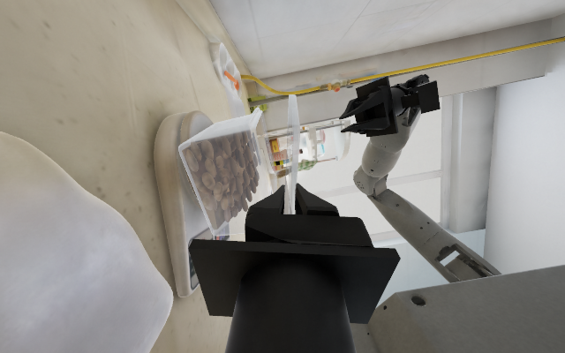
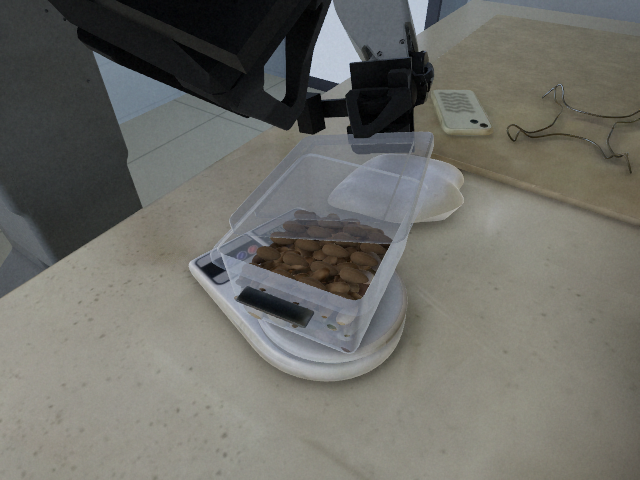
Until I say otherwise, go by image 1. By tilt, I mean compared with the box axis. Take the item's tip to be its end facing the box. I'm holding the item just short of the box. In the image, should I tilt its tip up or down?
Down
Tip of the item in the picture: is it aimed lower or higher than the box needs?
higher
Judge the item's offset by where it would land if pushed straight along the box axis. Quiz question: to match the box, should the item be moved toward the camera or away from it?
Away from it
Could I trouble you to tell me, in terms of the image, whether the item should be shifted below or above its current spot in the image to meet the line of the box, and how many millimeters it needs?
Below, 1.8 mm
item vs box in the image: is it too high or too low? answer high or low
high
